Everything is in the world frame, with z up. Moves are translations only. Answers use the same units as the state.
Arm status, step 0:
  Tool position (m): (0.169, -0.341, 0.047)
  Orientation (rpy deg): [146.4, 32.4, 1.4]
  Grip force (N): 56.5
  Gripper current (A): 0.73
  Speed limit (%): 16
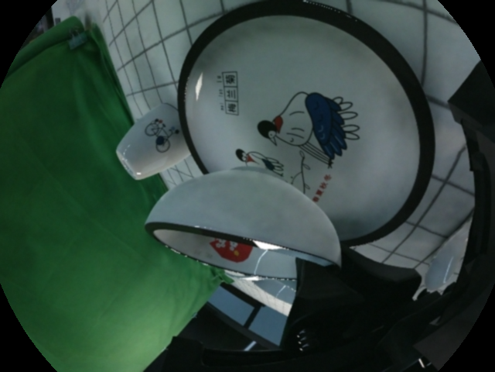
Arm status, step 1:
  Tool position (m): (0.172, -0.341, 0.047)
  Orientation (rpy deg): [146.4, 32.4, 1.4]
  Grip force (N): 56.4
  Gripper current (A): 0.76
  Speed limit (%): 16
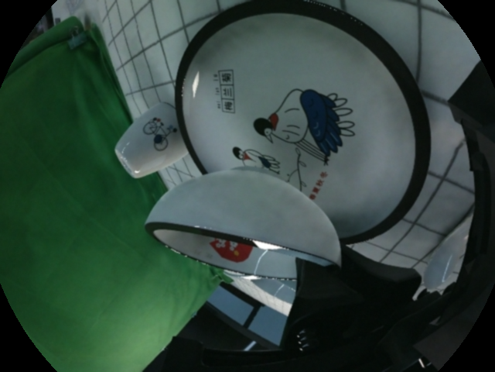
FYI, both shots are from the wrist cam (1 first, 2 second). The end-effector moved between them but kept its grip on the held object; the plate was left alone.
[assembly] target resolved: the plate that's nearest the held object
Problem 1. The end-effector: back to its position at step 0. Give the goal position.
(0.169, -0.341, 0.047)
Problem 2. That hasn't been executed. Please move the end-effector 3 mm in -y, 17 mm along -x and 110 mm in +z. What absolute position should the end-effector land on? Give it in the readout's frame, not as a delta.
(0.155, -0.344, 0.157)
